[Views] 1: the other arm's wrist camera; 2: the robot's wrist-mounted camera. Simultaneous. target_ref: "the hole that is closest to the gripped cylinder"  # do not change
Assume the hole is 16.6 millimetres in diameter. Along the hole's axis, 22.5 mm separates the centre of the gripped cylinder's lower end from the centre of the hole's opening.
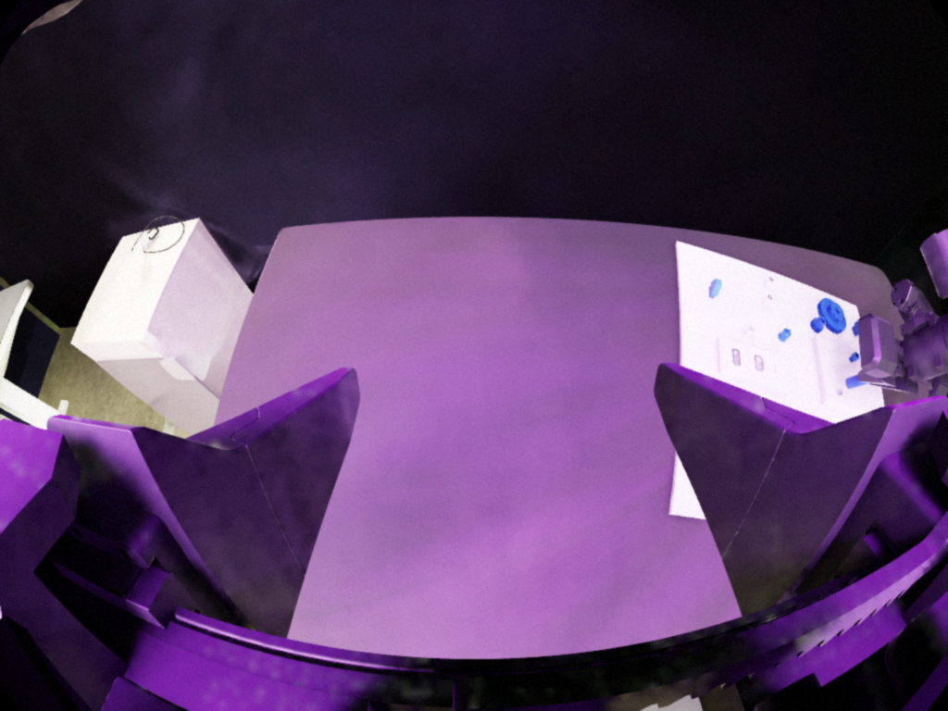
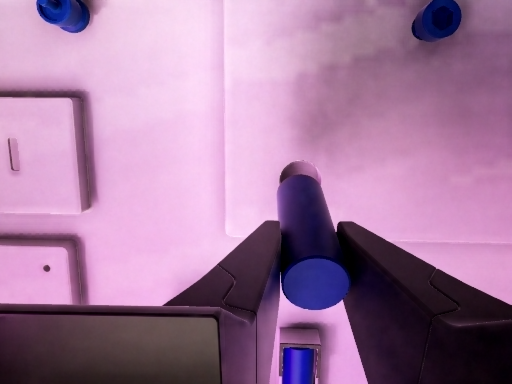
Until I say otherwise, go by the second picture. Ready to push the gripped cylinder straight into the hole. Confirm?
No. Swing the gripped cylinder's tail end 14° up in the image, pivoting on its leading end. Move the gripped cylinder 1.6 mm right and 1.1 mm up in the image. Then push it straight in.
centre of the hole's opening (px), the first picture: x=839, y=389
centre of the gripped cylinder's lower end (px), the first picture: x=848, y=383
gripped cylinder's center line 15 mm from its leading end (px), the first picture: x=856, y=381
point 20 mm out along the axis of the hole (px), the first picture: x=848, y=383
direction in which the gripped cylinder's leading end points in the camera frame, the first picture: [0.07, 0.24, 0.97]
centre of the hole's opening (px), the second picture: x=300, y=181
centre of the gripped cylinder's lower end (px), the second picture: x=299, y=195
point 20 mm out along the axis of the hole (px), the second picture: x=303, y=190
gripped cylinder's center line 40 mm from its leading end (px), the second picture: x=310, y=263
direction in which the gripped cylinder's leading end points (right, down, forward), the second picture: [0.04, -0.42, 0.91]
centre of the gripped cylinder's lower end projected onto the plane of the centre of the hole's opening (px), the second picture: x=296, y=183
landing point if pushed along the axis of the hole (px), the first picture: x=838, y=390
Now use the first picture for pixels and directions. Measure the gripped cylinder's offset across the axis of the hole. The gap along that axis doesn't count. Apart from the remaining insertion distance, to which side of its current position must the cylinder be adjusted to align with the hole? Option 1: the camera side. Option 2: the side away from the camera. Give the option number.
2
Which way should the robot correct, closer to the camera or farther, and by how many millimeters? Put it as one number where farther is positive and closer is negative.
+2.0 mm
